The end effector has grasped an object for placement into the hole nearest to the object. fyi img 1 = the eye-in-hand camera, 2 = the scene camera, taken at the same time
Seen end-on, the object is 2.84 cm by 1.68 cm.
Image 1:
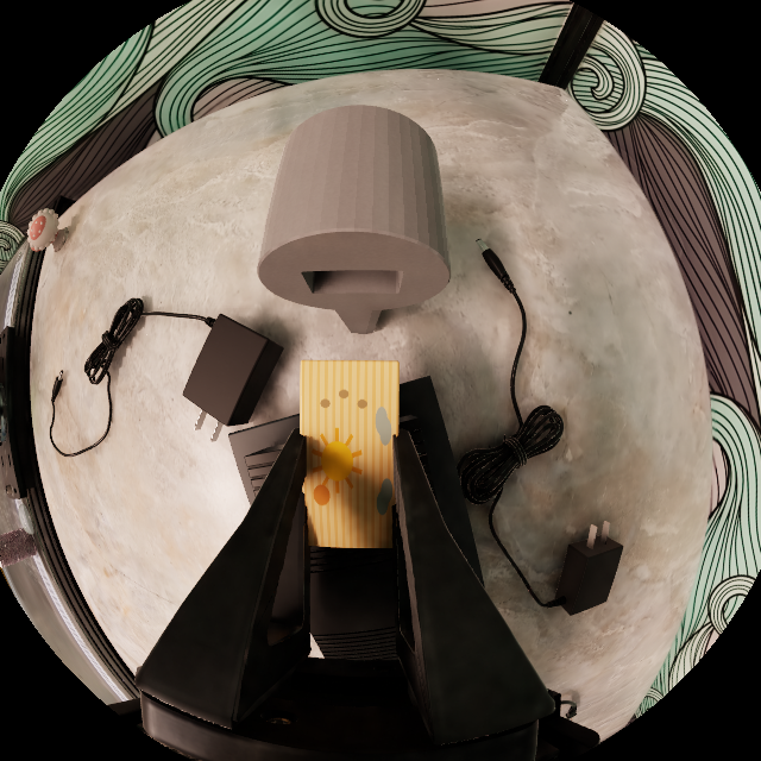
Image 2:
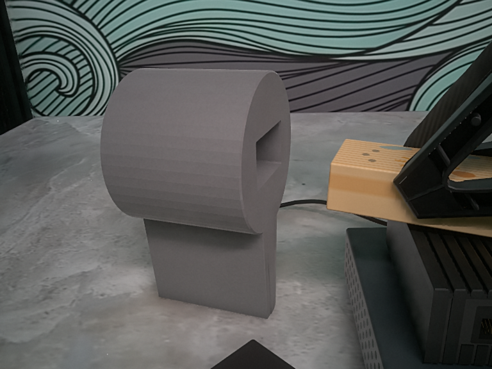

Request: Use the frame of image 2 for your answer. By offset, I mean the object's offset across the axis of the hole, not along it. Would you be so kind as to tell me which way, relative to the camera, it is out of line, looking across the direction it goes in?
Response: Away from the camera

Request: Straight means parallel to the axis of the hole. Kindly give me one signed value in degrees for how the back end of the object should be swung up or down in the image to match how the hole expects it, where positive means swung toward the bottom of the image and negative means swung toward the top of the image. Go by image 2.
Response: -3°

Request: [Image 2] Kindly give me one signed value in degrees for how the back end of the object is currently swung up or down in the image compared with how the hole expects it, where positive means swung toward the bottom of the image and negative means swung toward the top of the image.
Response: +3°

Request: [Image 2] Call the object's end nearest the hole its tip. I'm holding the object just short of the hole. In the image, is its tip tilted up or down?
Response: Up

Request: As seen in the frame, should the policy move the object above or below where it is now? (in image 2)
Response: Above
